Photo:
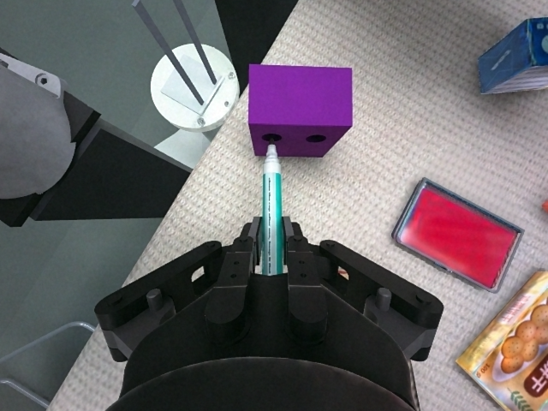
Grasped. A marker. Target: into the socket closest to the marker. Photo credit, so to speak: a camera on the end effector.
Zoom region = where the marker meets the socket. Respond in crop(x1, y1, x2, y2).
crop(200, 100, 300, 200)
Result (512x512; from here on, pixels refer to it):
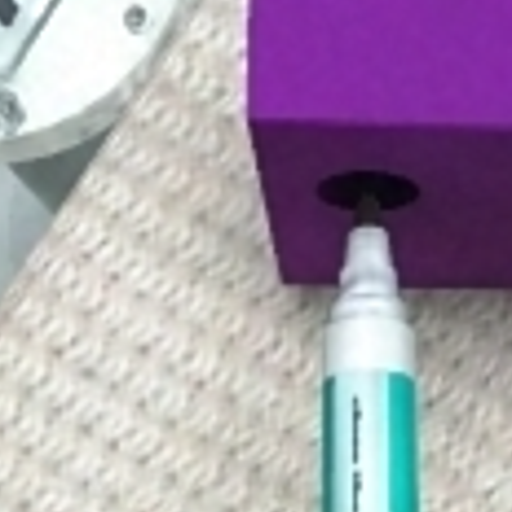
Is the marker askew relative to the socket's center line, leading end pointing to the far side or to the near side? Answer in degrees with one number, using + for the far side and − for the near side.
11
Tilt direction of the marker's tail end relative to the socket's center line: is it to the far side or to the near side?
Near side
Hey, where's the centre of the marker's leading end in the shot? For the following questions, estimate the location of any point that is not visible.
(368, 197)
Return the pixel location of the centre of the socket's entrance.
(367, 192)
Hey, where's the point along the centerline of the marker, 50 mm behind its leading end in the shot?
(369, 464)
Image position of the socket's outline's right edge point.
(420, 193)
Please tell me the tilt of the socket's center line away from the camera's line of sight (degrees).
69 degrees
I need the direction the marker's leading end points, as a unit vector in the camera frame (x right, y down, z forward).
[-0.01, -0.97, 0.24]
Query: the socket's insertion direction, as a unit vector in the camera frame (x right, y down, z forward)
[0.01, -1.00, 0.05]
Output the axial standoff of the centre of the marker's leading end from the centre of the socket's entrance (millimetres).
1.7 mm
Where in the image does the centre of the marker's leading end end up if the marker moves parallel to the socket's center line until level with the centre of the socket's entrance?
(368, 188)
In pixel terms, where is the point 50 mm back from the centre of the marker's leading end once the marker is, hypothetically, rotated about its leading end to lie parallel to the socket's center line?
(364, 476)
